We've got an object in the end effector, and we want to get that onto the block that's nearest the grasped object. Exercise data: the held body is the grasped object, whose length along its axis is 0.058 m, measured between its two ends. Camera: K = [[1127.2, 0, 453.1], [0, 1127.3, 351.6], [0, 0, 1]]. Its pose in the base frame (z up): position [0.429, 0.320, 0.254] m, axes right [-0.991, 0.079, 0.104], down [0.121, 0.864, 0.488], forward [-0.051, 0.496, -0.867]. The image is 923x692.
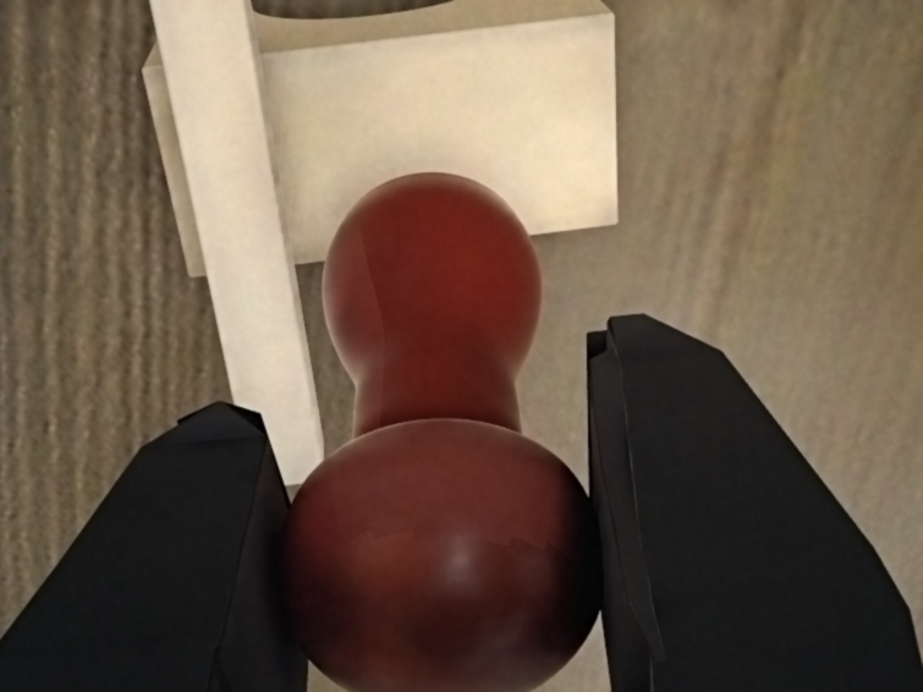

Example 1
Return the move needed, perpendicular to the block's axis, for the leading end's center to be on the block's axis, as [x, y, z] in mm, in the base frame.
[-5.2, -5.0, 0.0]
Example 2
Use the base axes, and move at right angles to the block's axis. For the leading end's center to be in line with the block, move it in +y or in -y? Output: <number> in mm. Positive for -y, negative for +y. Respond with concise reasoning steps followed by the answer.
Move right ≈ 5.9 mm, along [-0.99, -0.15, 0.00]
Move away from the camera ≈ -4.1 mm, along [-0.15, 0.99, 0.00]
y: 5.9 × -0.15 + -4.1 × 0.99 = -4.9 mm
Answer: 4.9
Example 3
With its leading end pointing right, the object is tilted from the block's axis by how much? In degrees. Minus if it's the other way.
6
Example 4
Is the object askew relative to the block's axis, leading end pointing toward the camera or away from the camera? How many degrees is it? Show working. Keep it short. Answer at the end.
If it were straight, the object would be seen about 25° from end-on
It's seen about 34° from end-on
Its tail end leans 34 - 25 = 9° away from the camera, so its leading end points toward the camera
Answer: toward, 9°
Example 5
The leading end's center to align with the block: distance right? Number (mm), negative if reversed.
5.9
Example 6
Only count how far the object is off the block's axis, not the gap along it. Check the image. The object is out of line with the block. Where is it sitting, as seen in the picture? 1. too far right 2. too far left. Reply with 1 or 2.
2
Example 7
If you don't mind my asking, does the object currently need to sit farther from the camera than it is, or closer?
closer
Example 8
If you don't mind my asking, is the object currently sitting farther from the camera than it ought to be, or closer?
farther
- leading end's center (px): (431, 253)
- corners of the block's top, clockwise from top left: (264, 52), (616, 12), (619, 226), (300, 265)
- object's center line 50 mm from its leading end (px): (442, 590)
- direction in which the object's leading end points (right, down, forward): [-0.03, -0.62, 0.78]
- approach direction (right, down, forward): [-0.10, -0.49, 0.87]
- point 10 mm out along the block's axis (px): (460, 170)
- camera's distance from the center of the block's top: 15.2 cm
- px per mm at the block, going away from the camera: 7.2
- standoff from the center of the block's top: 23.0 mm
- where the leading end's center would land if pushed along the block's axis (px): (416, 183)
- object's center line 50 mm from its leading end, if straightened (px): (486, 515)
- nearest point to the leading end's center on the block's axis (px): (472, 209)
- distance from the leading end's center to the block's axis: 7.2 mm
